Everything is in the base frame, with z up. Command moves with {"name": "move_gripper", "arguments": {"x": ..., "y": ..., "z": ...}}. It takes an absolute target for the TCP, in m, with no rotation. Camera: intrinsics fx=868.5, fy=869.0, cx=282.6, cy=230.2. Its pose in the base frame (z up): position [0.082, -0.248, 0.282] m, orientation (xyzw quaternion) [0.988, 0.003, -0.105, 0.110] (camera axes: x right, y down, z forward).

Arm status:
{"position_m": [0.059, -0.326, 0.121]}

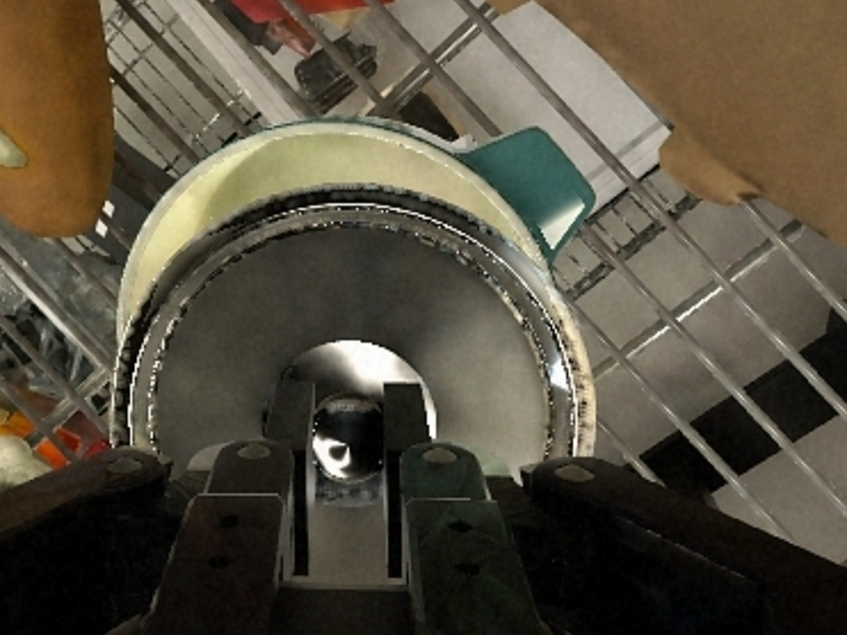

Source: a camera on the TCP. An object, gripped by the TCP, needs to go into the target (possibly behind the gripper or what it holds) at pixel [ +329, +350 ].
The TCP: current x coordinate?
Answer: 0.059
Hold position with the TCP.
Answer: {"name": "move_gripper", "arguments": {"x": 0.059, "y": -0.326, "z": 0.121}}
